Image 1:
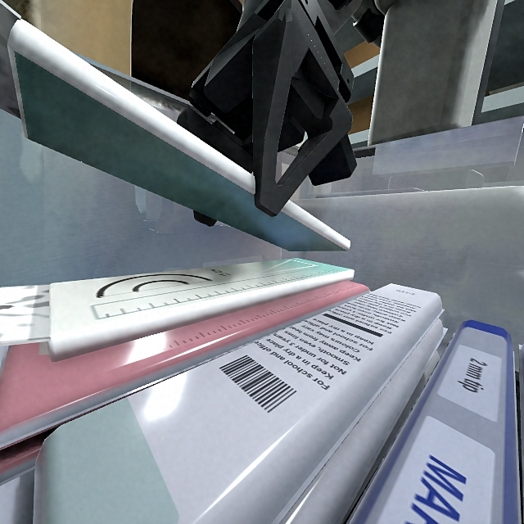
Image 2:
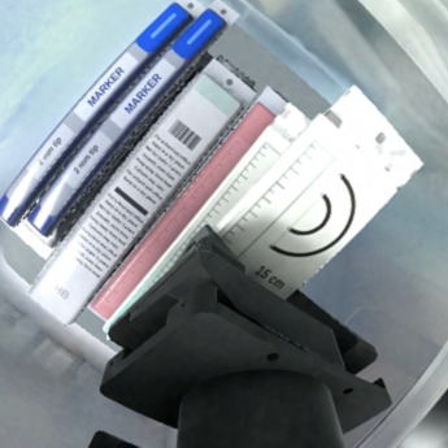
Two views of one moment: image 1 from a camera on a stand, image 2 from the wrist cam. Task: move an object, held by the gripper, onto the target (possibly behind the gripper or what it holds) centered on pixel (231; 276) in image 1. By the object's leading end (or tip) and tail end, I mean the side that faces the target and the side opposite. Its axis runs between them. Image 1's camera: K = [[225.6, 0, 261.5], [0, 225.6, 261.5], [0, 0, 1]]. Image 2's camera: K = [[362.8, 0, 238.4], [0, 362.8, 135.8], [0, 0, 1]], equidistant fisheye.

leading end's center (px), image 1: (234, 211)
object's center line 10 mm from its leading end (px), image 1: (237, 196)
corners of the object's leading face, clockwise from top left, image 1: (5, 42), (349, 251), (289, 251), (24, 138)
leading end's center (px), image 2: (240, 271)
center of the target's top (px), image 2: (229, 248)
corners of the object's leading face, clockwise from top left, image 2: (319, 111), (392, 184), (183, 372), (108, 330)
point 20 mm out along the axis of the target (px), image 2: (233, 255)
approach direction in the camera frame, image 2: [-0.17, 0.10, 0.98]
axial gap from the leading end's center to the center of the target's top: 40.8 mm
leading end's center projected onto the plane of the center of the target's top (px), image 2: (230, 255)
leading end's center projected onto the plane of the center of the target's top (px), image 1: (232, 274)

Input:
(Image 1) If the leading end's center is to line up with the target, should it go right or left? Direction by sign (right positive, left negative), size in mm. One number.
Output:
-0.6

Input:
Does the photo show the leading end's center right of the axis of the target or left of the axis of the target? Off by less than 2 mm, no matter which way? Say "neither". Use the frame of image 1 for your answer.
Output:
neither

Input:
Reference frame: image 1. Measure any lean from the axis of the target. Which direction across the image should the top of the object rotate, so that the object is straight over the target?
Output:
Left

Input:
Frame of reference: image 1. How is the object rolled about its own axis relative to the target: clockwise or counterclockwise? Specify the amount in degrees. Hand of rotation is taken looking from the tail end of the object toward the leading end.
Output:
0°

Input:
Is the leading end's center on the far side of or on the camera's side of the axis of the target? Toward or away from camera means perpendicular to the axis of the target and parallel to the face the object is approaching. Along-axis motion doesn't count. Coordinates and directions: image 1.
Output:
far side

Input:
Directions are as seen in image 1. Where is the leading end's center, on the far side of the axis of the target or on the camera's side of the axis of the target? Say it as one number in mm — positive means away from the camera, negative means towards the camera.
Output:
5.1

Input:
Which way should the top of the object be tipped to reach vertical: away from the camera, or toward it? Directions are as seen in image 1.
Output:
toward
